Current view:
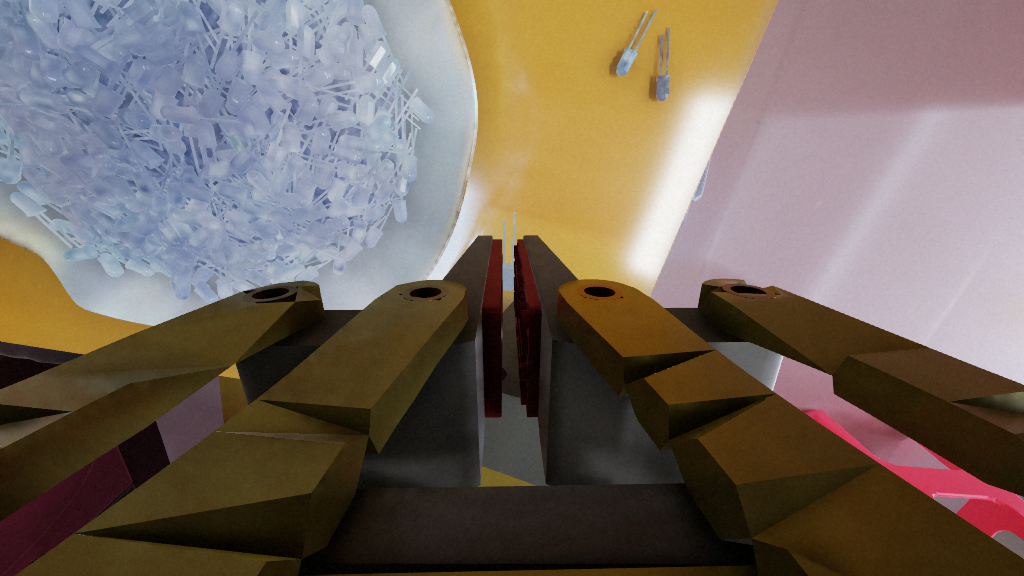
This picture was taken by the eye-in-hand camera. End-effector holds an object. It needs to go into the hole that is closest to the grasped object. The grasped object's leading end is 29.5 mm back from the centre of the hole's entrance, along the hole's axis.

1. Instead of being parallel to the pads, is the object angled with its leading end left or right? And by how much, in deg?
left, 2°

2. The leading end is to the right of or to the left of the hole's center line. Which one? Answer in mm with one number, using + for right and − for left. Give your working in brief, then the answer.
Leading end at (507, 290), hole at (494, 374)
Gap along the axis ≈ 29.5 mm
Pushed straight in, it lands at (505, 366)
Its miss has a component of 11.8 px right
Scale that way ≈ 2.85 px/mm
Offset = 11.8 / 2.85 = 4.1 mm
Answer: 4.1

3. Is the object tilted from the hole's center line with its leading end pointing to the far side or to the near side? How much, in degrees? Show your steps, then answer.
If it were straight, the object would be seen about 66° from end-on
It's seen about 66° from end-on
Its tail end leans 66 - 66 = 0°
Answer: 0°

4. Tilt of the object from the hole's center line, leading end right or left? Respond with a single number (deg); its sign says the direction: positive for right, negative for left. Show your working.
Leading end at (507, 290)
20 mm back along its center line: (509, 229)
If it were straight, that would be at (508, 229)
The difference has a component of 0.7 px right
At about 3.32 px/mm, that's 0.7 / 3.32 = 0.2 mm
Its tail end leans asin(0.2 / 20) = 1° that way, so its leading end points left
Answer: -1

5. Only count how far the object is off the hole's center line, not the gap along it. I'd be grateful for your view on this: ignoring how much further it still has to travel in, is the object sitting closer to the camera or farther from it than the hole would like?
farther

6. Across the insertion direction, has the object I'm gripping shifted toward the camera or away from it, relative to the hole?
It has shifted away from the camera.

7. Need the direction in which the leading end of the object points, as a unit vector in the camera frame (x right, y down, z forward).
[-0.03, 0.92, 0.40]

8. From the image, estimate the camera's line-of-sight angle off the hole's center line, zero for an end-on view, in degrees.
53°
